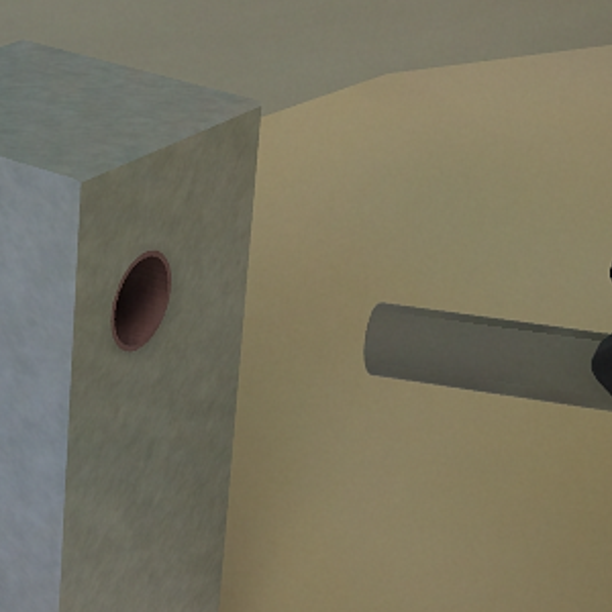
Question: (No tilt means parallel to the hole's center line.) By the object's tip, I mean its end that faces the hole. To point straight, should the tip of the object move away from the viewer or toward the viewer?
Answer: away
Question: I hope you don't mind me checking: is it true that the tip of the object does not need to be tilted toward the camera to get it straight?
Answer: Yes
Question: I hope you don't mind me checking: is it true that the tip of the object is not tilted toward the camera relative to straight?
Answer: No
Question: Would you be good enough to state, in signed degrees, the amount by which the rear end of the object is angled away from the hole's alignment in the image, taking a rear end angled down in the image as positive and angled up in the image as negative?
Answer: -9°
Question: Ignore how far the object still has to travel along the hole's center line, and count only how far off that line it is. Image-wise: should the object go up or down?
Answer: Down
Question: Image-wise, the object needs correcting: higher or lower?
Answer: Lower
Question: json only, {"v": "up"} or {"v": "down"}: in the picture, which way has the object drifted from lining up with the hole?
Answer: {"v": "up"}
